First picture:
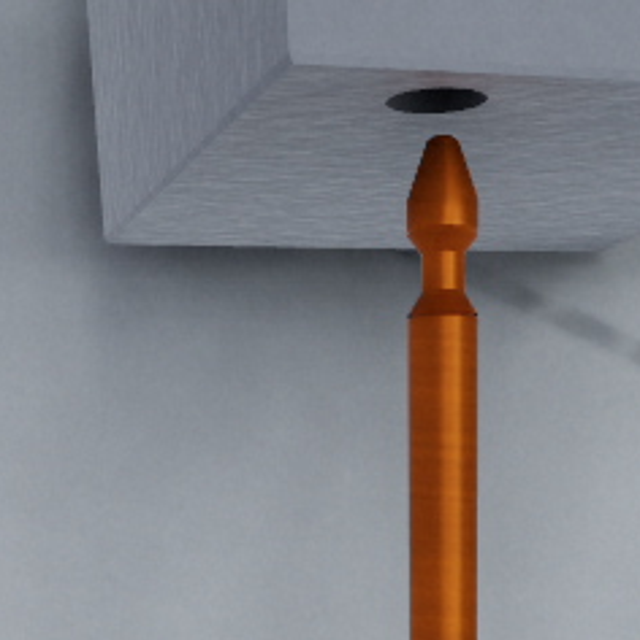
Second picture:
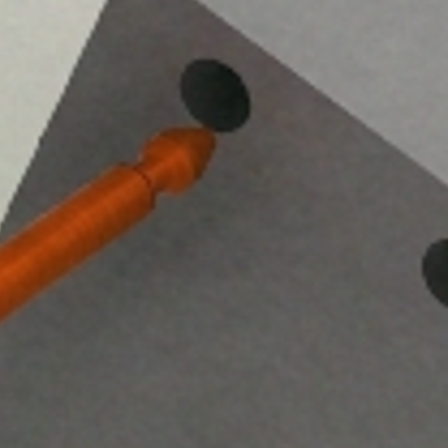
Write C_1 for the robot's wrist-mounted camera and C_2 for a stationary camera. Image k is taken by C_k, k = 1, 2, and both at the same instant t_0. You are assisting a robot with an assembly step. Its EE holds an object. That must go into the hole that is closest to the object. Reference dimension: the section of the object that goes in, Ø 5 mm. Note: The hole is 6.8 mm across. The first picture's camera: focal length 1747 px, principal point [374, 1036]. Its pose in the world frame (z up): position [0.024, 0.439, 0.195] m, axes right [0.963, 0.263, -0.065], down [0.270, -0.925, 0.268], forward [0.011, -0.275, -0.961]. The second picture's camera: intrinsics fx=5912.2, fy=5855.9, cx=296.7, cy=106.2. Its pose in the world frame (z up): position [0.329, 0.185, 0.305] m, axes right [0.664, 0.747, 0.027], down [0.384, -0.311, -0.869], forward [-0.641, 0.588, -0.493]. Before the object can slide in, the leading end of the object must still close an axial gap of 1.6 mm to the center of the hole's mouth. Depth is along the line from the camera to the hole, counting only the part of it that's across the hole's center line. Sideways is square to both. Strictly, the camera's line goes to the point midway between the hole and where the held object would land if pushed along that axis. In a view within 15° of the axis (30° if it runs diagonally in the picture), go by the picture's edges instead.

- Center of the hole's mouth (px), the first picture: [436, 101]
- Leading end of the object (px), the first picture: [442, 137]
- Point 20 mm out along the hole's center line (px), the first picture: [444, 416]
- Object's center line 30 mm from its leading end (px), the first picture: [443, 586]
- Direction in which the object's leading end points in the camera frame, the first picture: [-0.01, -0.97, -0.25]
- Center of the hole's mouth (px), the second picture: [215, 95]
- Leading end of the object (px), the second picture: [207, 137]
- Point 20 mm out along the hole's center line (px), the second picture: [83, 197]
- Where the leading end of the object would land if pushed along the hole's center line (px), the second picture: [217, 129]
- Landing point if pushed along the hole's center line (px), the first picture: [441, 112]

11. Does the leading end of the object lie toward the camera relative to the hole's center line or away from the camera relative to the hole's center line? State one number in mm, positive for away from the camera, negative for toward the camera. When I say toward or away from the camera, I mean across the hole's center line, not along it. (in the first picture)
+3

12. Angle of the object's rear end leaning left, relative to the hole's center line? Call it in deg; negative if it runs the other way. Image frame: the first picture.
+1.5

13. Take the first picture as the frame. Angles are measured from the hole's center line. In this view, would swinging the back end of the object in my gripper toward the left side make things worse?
Yes

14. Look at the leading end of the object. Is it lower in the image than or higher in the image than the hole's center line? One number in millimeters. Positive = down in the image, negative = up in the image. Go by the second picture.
+2

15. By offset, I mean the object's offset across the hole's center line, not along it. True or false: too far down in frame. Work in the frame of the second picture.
True

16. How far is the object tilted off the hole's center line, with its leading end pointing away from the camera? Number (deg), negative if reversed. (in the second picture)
-0.1
